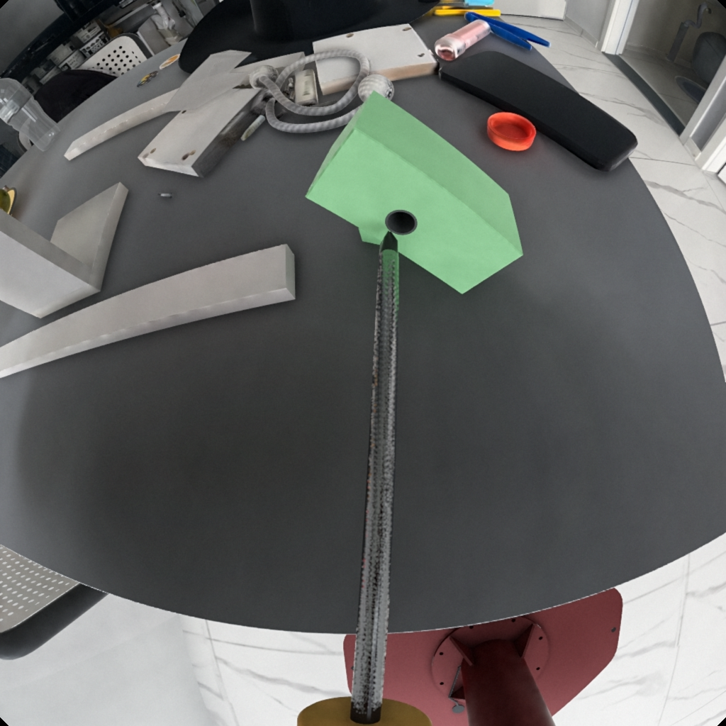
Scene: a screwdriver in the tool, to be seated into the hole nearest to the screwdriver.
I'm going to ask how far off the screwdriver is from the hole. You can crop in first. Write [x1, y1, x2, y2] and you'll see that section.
[340, 210, 440, 310]
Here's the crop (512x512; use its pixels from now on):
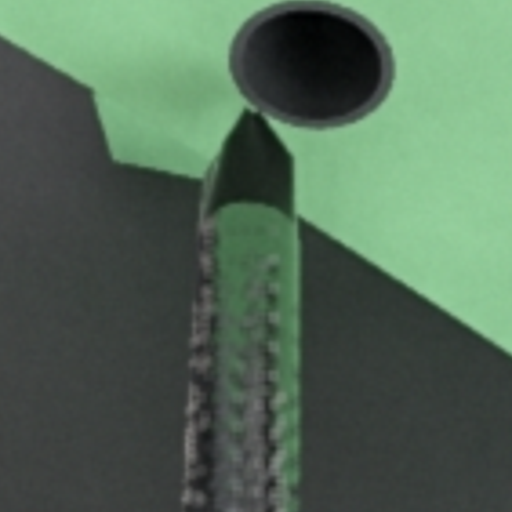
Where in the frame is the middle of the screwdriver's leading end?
(250, 115)
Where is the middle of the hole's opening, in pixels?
(311, 65)
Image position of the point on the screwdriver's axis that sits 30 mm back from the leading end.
(241, 470)
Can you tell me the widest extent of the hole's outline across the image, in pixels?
142 px
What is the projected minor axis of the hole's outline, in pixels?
109 px
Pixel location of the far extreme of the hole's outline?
(302, 118)
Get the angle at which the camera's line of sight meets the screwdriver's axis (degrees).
39°
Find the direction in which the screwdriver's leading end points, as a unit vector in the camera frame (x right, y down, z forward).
[0.06, -0.86, 0.50]
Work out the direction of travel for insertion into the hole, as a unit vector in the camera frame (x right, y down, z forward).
[0.16, -0.86, 0.48]
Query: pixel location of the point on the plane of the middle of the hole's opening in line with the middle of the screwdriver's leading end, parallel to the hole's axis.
(254, 89)
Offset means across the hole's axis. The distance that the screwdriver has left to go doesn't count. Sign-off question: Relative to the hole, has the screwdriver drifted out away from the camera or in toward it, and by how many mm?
Out away from the camera, 3 mm
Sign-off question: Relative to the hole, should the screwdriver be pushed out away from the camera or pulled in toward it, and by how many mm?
In toward the camera, 3 mm
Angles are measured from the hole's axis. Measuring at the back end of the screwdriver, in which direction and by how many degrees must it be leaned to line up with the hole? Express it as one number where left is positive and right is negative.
+5°
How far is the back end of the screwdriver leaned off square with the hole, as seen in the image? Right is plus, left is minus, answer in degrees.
5°
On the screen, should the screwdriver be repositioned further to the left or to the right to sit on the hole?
It should be repositioned further to the right.
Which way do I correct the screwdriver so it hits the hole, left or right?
right
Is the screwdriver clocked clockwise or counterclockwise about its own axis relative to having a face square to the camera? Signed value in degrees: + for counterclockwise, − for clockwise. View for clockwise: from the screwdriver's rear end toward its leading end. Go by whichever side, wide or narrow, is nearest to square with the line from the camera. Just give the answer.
-23
